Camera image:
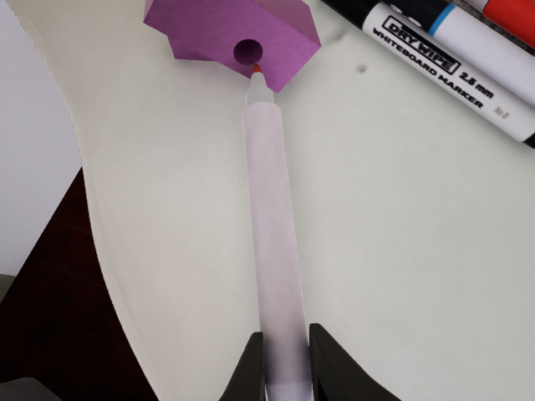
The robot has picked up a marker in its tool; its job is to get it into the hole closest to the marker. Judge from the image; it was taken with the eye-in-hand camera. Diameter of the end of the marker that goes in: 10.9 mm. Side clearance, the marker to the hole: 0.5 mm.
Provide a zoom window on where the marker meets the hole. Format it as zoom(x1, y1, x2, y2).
zoom(180, 20, 330, 170)
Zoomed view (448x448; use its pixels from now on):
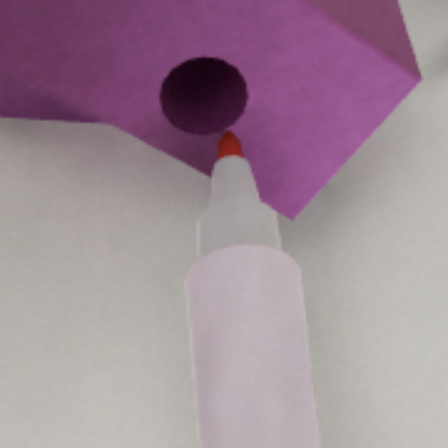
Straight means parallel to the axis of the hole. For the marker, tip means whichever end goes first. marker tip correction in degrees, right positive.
-2
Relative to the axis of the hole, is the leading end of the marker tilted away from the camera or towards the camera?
Towards
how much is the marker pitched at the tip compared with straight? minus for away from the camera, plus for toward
+11°
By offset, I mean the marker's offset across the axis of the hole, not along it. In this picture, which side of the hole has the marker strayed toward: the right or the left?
It has strayed toward the right.
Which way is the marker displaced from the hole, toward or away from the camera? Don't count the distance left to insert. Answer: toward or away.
away
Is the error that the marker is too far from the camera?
Yes
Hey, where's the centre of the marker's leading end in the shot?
(228, 132)
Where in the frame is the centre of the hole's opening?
(203, 97)
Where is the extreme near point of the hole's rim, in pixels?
(197, 57)
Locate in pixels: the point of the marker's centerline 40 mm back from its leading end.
(254, 392)
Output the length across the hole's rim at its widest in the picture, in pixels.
89 px
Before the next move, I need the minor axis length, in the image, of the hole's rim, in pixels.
77 px
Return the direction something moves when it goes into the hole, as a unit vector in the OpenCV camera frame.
[-0.12, -0.84, 0.52]
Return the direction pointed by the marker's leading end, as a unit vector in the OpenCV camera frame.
[-0.09, -0.93, 0.34]
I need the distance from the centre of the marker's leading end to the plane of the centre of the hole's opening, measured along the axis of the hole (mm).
2.6 mm
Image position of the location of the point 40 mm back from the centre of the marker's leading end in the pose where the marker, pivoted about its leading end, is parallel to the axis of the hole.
(261, 353)
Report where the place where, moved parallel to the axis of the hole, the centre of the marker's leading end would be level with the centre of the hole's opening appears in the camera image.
(226, 120)
